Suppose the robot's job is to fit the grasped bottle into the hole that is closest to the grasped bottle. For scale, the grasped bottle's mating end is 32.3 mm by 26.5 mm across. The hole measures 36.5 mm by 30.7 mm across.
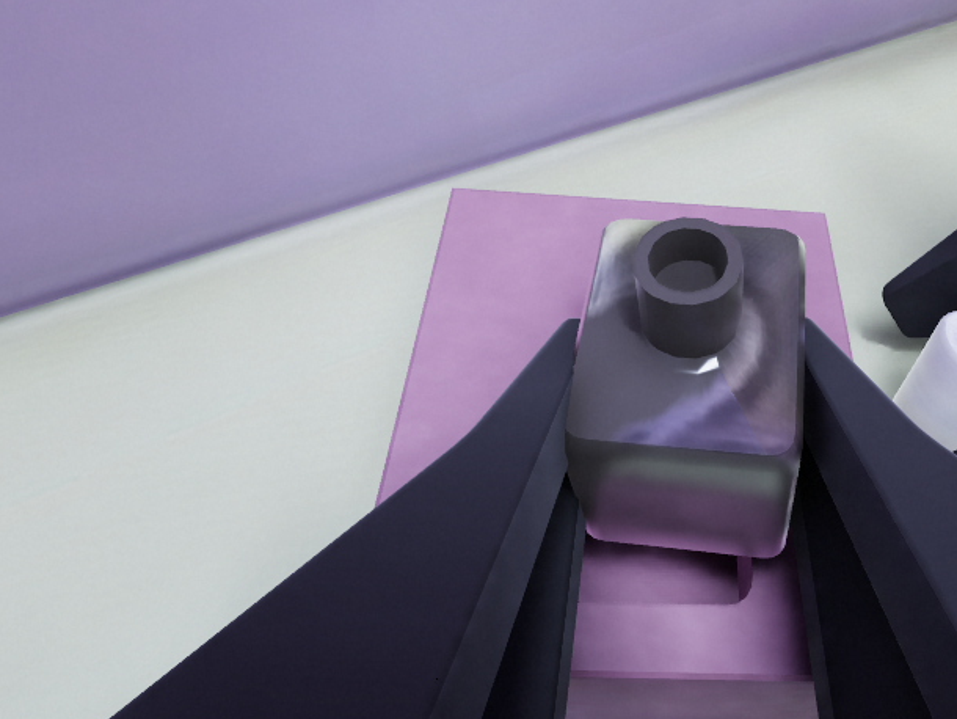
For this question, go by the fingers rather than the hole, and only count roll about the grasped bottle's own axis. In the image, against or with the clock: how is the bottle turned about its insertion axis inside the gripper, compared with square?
with the clock

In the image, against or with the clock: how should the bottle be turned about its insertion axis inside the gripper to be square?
against the clock

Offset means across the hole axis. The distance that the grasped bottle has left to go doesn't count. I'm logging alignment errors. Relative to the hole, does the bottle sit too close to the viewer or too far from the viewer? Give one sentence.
It sits too far from the viewer.

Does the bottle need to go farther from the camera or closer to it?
Closer to the camera, by 5 mm.

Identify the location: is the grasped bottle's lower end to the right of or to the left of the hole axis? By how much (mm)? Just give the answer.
7 mm right

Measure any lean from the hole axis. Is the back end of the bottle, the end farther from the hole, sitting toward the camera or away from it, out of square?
Toward the camera

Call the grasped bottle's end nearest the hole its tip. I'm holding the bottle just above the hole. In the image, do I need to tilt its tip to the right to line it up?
No

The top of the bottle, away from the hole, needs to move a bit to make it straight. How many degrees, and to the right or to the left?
6° to the right

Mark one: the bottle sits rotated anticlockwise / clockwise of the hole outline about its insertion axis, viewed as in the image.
clockwise

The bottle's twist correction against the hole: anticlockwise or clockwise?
The twist correction is anticlockwise.

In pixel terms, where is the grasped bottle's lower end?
(694, 437)

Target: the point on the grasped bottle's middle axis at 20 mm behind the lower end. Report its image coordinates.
(697, 363)

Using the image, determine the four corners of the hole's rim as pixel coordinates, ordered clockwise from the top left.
(539, 349), (737, 359), (756, 607), (510, 600)

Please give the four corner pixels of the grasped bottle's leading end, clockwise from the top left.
(620, 331), (790, 348), (784, 566), (581, 541)

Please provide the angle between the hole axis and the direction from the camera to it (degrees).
27

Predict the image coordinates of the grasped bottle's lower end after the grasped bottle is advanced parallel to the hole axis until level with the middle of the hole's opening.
(691, 448)
